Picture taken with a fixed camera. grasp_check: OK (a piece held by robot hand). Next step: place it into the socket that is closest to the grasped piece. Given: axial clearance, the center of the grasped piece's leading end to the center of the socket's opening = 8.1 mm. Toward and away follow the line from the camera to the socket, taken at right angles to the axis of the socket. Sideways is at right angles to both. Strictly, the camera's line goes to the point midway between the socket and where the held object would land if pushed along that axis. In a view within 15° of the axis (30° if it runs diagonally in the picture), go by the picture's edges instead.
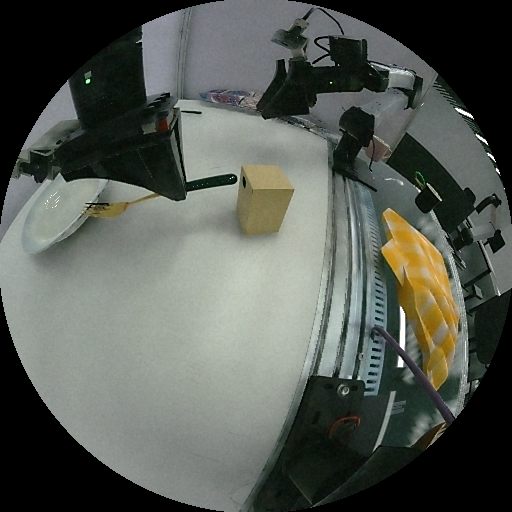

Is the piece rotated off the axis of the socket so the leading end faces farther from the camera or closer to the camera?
Closer
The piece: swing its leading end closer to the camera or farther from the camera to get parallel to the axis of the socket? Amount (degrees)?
6 deg farther
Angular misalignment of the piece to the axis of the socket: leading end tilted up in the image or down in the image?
Up
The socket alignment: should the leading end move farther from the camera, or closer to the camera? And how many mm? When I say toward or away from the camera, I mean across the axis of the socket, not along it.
Unclear from this view: somewhere between 11.0 mm closer and 7.0 mm farther. I'd look again from closer, or from another side.
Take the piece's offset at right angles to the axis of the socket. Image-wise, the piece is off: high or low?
High
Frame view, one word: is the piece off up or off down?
up
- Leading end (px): x=237, y=178
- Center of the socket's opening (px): x=244, y=182
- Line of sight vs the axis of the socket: 76 deg
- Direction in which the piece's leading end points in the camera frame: [0.97, -0.18, 0.15]
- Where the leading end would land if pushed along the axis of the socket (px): x=244, y=178
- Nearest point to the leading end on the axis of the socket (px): x=236, y=182
